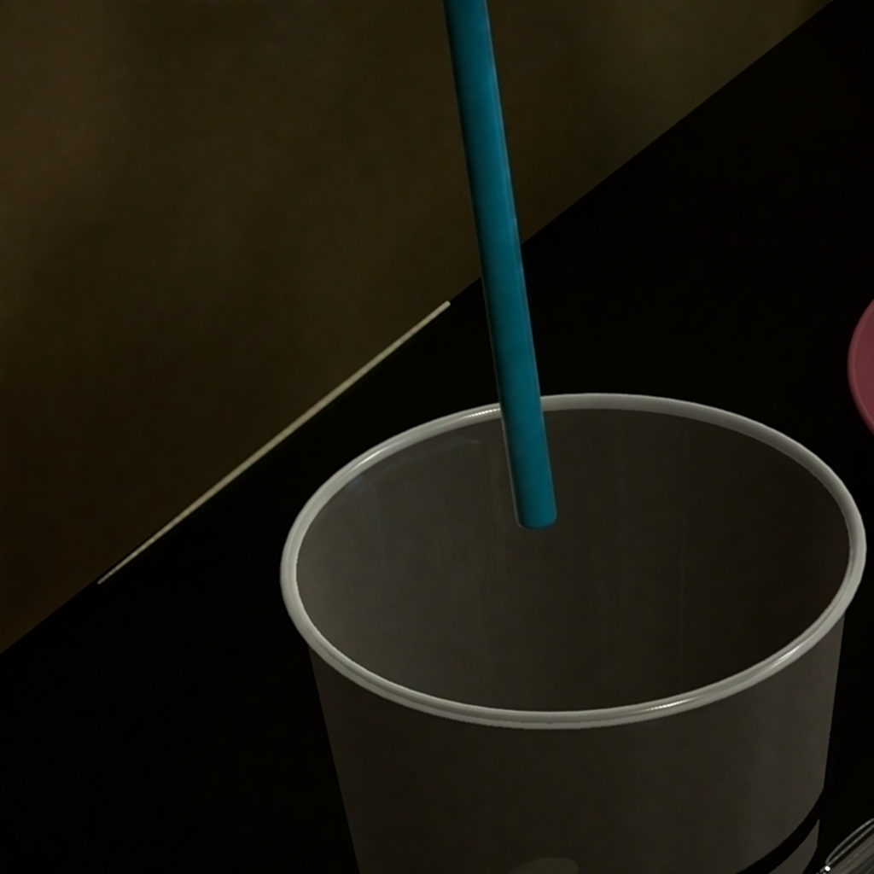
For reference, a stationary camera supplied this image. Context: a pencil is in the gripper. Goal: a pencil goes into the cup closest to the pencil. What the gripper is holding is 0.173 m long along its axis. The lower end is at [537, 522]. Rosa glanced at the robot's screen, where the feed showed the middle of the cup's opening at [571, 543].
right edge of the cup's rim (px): [853, 524]
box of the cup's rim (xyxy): [296, 399, 851, 709]
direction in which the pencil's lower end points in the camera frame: [0.14, 0.89, 0.43]

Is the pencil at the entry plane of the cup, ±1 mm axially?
no
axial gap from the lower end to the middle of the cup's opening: 4.9 mm
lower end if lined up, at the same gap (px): [570, 518]
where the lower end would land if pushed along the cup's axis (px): [539, 547]
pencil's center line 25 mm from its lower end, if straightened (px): [527, 394]

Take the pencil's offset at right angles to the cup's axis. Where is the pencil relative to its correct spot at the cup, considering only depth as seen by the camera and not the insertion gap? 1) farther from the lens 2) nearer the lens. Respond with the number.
2

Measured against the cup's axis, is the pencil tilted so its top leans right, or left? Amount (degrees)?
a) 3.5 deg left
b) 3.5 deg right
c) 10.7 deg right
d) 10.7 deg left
a

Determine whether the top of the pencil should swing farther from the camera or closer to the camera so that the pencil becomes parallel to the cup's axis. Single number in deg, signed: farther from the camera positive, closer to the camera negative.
-6.0

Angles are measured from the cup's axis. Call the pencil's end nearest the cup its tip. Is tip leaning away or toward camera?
toward
